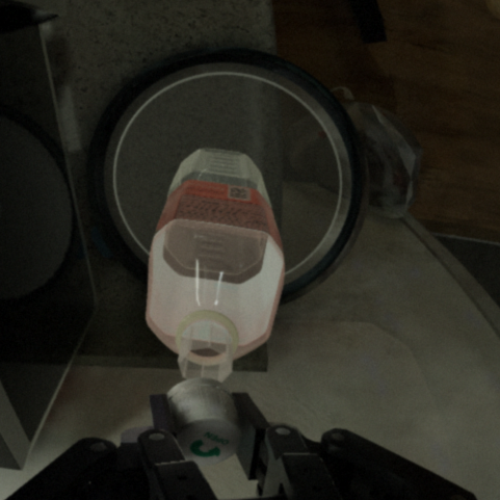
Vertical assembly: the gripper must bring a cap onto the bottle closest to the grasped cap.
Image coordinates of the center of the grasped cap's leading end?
[196, 404]
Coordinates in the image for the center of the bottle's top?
[205, 366]
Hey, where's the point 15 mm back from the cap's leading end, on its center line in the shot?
[201, 429]
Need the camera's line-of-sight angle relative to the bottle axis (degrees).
41
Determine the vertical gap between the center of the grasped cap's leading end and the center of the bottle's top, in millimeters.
18.2
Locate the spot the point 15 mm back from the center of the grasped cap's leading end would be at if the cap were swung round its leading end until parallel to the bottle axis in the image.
[193, 431]
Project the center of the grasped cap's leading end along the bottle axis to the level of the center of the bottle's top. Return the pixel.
[200, 376]
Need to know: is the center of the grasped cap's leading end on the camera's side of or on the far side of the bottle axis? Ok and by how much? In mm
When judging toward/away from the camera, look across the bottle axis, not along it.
6.2 mm to the far side
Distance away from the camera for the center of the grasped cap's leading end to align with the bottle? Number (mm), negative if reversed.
-6.2
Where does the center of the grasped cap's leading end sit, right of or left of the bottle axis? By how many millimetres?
1.8 mm left
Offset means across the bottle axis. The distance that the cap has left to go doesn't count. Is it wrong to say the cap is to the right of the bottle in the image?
Yes
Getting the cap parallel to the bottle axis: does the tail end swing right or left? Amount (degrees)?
13° left
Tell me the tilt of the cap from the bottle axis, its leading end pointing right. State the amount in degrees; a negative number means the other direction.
-13
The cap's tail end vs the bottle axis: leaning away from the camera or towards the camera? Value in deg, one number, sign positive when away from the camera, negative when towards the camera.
-4
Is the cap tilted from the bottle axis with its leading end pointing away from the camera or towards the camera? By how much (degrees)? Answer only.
4° away
